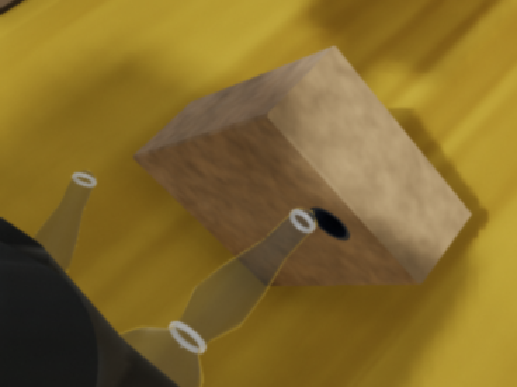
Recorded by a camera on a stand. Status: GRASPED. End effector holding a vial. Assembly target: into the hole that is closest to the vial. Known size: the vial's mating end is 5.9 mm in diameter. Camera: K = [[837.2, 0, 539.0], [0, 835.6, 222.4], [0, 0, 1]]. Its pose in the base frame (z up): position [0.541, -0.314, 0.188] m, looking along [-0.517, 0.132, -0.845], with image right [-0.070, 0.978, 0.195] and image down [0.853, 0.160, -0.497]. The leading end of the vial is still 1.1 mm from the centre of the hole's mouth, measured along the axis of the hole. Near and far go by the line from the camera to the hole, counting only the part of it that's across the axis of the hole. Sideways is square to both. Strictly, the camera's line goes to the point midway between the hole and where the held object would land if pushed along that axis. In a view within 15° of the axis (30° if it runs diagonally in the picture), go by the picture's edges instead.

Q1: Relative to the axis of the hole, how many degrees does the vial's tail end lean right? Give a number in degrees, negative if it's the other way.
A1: -3
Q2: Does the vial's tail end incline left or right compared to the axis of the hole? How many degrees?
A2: left, 3 degrees
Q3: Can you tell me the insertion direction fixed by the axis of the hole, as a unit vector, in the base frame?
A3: [-0.91, 0.41, 0.00]
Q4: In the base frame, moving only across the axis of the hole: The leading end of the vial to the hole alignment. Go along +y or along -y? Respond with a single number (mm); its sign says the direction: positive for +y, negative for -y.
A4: 2.6
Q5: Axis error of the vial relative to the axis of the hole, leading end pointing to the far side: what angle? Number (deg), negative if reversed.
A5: 8
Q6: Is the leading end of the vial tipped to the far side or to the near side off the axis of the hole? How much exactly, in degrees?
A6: far side, 8 degrees
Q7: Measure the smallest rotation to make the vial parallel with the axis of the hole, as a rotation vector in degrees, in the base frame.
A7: [3, 7, 0]
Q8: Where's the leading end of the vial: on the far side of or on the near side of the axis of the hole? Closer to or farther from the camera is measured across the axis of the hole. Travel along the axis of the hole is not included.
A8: near side
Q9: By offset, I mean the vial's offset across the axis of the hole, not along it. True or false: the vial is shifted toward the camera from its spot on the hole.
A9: True
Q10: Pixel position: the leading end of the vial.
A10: (312, 210)
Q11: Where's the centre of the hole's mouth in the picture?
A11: (329, 224)
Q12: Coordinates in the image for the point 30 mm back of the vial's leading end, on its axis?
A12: (196, 328)
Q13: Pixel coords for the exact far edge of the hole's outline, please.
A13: (324, 229)
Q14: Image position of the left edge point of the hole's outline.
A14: (314, 211)
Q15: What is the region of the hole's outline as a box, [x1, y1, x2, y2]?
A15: [313, 210, 346, 237]
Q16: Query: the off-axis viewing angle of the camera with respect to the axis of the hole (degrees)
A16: 67 degrees
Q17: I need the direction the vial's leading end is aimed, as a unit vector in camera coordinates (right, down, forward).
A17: [0.44, -0.63, 0.64]
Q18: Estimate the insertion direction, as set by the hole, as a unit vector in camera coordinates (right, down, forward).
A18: [0.46, -0.71, 0.53]
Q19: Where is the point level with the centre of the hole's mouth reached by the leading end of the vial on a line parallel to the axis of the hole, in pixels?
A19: (316, 206)
